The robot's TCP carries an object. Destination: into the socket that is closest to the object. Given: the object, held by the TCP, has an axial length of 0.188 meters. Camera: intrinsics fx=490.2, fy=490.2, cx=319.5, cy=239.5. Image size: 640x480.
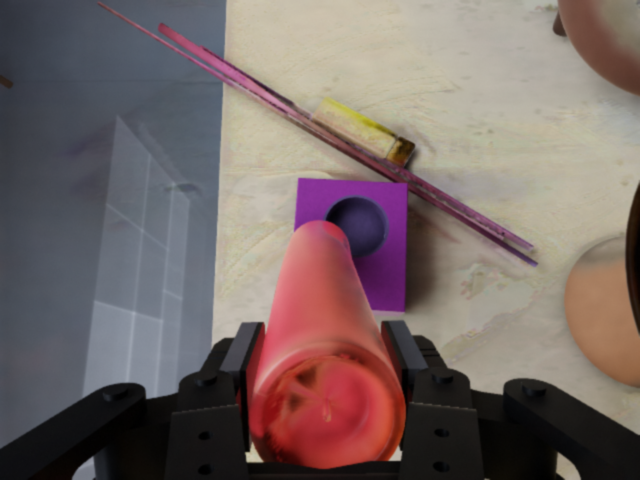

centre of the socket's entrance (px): (355, 225)
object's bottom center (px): (319, 249)
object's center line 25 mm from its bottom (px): (319, 258)
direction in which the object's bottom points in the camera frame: [-0.02, -0.18, 0.98]
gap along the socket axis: 8 mm
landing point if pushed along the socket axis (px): (319, 252)

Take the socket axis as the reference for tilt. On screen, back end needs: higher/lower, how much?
Higher, 24°

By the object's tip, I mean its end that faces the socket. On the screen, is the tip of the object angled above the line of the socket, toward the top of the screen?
Yes

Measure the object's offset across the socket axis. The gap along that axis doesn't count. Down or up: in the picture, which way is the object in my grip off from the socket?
down

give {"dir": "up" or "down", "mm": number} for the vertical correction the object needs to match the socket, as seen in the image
{"dir": "up", "mm": 17}

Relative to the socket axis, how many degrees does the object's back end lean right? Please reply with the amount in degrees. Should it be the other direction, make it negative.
2

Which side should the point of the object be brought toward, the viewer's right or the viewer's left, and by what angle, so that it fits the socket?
The viewer's right, 2°
